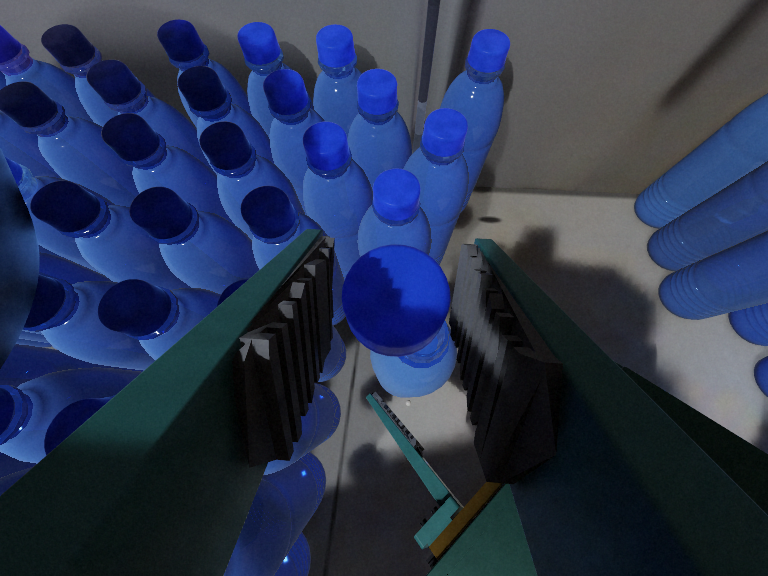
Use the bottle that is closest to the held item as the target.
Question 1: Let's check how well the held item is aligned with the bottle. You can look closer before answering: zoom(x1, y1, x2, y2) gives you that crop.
zoom(290, 200, 490, 400)
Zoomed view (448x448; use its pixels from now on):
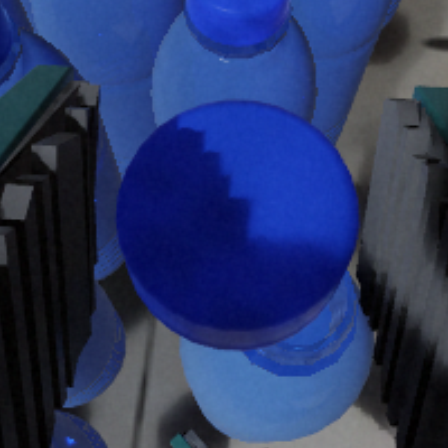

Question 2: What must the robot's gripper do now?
Move the held item 15.4 mm right and 4.8 mm up in the image. Then slide it straight on.
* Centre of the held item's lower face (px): (235, 239)
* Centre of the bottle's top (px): (299, 295)
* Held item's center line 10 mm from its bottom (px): (237, 214)
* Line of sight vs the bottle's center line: 14 degrees
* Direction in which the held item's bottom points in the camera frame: [0.01, 0.35, 0.94]
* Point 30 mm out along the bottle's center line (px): (318, 259)
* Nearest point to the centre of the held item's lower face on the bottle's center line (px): (349, 204)
